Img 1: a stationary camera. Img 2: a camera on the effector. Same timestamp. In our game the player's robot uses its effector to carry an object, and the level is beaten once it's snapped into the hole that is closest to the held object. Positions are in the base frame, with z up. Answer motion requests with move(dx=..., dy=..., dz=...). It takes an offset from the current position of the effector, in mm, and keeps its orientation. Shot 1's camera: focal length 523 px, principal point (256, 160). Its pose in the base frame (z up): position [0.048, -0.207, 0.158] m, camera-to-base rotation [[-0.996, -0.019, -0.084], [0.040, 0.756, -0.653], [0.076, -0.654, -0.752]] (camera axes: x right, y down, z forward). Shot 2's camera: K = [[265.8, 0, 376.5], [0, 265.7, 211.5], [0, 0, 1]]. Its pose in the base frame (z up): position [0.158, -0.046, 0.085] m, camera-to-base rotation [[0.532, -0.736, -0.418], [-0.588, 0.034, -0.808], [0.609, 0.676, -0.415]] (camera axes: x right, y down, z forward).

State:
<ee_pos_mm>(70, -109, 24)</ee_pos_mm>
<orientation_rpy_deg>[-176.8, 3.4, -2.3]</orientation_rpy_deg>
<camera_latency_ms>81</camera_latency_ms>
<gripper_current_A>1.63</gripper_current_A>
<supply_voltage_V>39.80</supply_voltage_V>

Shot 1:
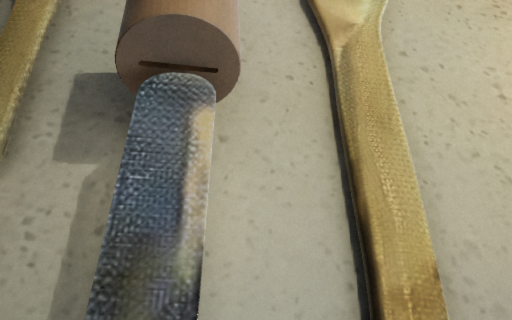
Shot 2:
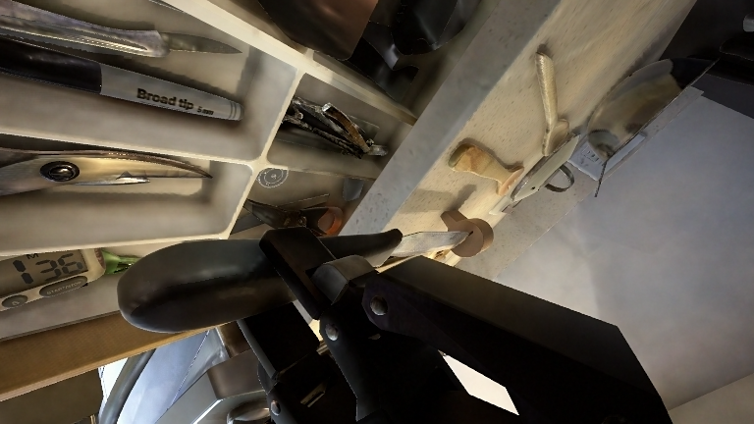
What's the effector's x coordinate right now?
70
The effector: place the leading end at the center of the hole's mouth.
move(dx=0, dy=-3, dz=0)
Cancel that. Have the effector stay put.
move(dx=0, dy=0, dz=0)
